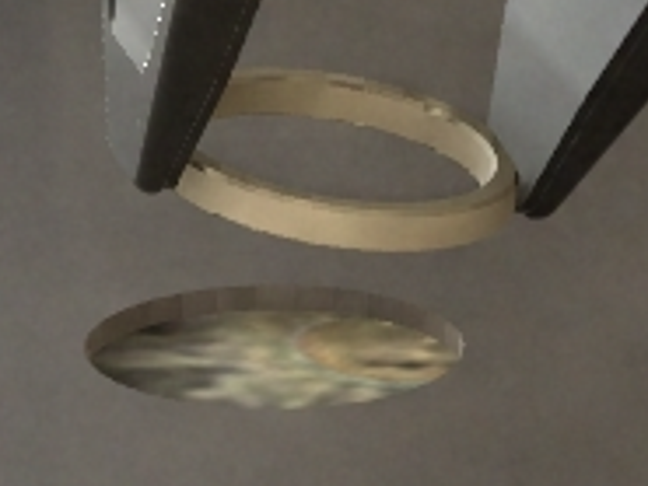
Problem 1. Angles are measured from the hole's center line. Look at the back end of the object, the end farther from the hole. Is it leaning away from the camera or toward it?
Toward it
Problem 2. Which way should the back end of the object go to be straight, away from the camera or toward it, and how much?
Away from the camera, 4 degrees.
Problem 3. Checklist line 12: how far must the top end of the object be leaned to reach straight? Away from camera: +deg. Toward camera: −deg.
4°
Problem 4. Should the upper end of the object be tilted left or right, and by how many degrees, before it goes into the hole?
Left, 9 degrees
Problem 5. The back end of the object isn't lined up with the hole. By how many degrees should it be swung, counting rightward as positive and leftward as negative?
-9°
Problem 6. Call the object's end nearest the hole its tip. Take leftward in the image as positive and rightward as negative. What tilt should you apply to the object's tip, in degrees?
-9°
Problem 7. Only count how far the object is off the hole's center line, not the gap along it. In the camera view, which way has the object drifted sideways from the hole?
To the right
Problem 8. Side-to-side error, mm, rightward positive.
4.5 mm
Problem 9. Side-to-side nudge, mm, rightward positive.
-4.5 mm
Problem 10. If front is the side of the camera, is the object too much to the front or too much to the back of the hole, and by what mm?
Too much to the back, 4.3 mm.
